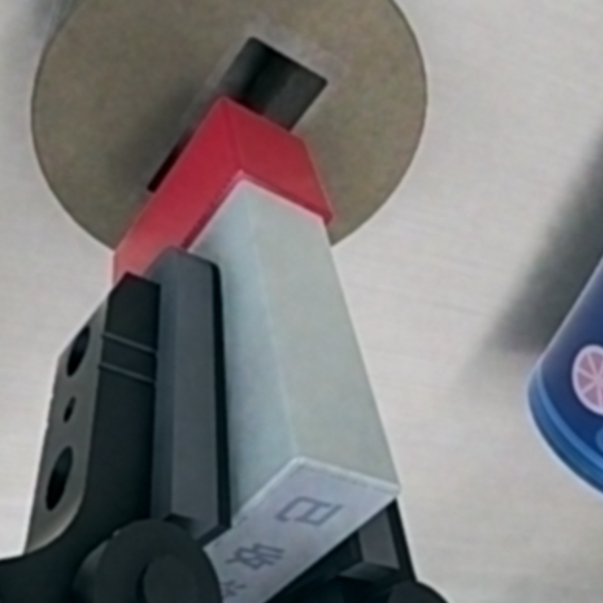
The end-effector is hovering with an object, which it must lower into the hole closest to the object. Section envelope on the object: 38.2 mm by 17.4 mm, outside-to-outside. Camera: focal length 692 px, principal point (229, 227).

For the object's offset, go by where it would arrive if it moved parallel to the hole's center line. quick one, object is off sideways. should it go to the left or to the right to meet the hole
to the right
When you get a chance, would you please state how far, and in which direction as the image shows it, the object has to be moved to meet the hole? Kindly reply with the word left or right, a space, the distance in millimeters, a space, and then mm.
right 7.0 mm
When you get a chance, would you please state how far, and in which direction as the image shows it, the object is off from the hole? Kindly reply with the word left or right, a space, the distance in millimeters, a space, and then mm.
left 7.0 mm
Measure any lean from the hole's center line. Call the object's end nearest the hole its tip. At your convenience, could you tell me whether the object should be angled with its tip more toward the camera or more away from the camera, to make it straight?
Toward
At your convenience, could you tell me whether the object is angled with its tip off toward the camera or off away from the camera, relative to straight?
Away
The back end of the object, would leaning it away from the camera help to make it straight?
Yes
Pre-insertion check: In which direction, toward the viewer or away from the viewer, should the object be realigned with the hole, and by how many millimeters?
Toward the viewer, 1.3 mm
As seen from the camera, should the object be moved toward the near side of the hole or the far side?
near
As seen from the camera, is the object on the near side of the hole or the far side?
far
